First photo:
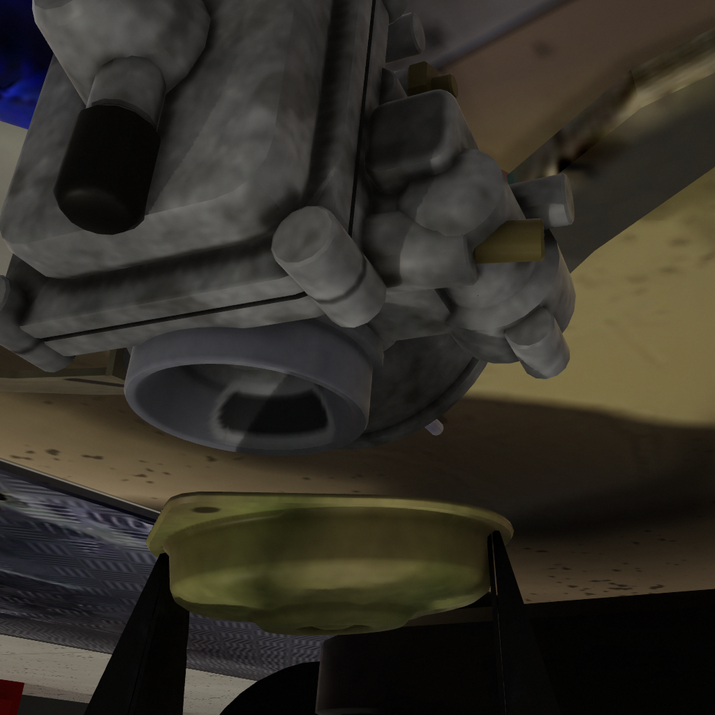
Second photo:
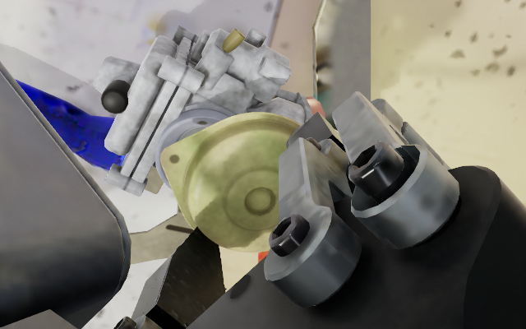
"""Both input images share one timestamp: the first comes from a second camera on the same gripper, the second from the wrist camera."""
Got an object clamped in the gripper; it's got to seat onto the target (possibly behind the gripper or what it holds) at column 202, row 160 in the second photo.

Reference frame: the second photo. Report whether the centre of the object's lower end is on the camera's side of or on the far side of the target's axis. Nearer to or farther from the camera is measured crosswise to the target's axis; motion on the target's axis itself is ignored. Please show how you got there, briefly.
The second photo: leading end at (254, 184), target at (202, 160)
The first photo: leading end at (331, 540), target at (246, 414)
Let g be the gap along the axis, d the offset away from the second photo's camera, and s the offset to the right in the second photo
s ≈ 17.9 mm
In the second photo it looks 6.6 mm out along the axis: 0.45 g + 0.89 d - 0.1 s = 6.6
In the first photo it looks 16.5 mm out along the axis: 0.93 g + 0.33 d + 0.17 s = 16.5
Solving: g = 13.6 mm, d = 2.6 mm
Final answer: Far side
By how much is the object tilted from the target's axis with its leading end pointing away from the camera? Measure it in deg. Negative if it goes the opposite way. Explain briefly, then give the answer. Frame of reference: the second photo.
Leading end at (254, 184)
10 mm back along its center line: (259, 198)
If it were straight, that would be at (255, 199)
The difference has a component of 1.0 px towards the camera
At about 2.67 px/mm, that's 1.0 / 2.67 = 0.4 mm
Its tail end leans asin(0.4 / 10) = 2° that way, so its leading end points away from the camera
Final answer: 2
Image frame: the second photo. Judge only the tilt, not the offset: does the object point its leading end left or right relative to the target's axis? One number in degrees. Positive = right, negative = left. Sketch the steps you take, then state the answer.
Leading end at (254, 184)
10 mm back along its center line: (259, 198)
If it were straight, that would be at (255, 199)
The difference has a component of 3.6 px right
At about 3.09 px/mm, that's 3.6 / 3.09 = 1.2 mm
Its tail end leans asin(1.2 / 10) = 7° that way, so its leading end points left
Final answer: -7
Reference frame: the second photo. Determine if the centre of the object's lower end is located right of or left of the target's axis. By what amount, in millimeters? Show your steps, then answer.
Leading end at (254, 184), target at (202, 160)
Gap along the axis ≈ 13.7 mm
Pushed straight on, it lands at (252, 166)
Its miss has a component of 49.4 px right
Scale that way ≈ 2.76 px/mm
Offset = 49.4 / 2.76 = 17.9 mm
Final answer: Right, 17.9 mm
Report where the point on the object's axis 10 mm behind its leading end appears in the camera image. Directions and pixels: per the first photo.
(333, 612)
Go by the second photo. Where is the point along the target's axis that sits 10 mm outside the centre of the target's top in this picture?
(201, 173)
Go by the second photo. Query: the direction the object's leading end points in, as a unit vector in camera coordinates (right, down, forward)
[-0.18, -0.41, 0.89]
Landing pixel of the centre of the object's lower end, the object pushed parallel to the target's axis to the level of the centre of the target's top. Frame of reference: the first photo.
(340, 452)
